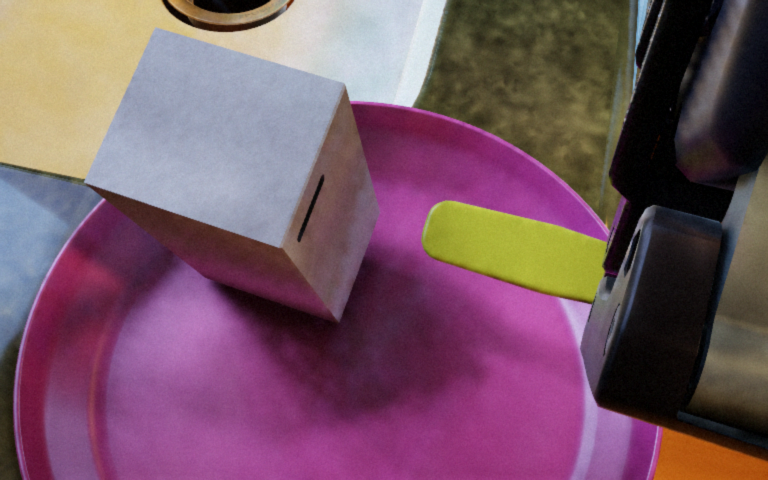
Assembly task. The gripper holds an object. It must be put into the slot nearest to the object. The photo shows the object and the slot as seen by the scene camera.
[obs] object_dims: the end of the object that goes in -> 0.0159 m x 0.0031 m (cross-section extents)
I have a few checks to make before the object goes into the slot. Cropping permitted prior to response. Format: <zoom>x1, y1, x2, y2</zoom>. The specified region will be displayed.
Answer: <zoom>190, 0, 590, 400</zoom>
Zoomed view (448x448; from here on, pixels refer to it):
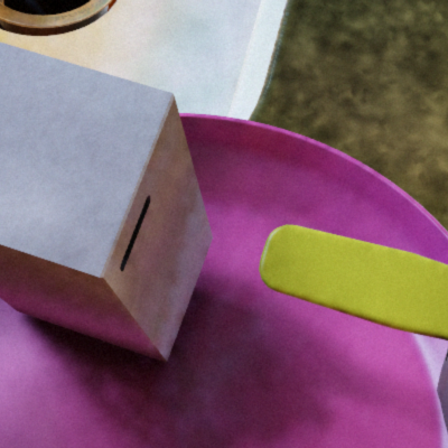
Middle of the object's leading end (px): [262, 251]
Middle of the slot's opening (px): [135, 233]
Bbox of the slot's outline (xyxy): [119, 193, 151, 272]
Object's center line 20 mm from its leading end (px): [357, 278]
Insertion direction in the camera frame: [-0.94, -0.31, 0.16]
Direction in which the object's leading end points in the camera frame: [-0.95, -0.28, 0.16]
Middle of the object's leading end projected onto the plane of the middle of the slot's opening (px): [149, 215]
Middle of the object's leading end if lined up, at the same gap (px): [252, 271]
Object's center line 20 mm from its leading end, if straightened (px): [356, 281]

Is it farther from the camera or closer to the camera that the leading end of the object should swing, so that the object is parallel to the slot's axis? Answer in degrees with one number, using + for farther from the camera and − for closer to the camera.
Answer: 0

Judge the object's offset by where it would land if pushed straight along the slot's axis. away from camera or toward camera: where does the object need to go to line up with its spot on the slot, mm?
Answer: toward camera, 6.6 mm

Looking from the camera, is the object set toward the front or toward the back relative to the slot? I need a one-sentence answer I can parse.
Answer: It is set toward the back.

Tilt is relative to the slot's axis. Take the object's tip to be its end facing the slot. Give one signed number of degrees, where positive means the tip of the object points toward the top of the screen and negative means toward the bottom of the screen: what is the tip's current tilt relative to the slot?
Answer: -2
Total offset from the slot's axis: 8.0 mm
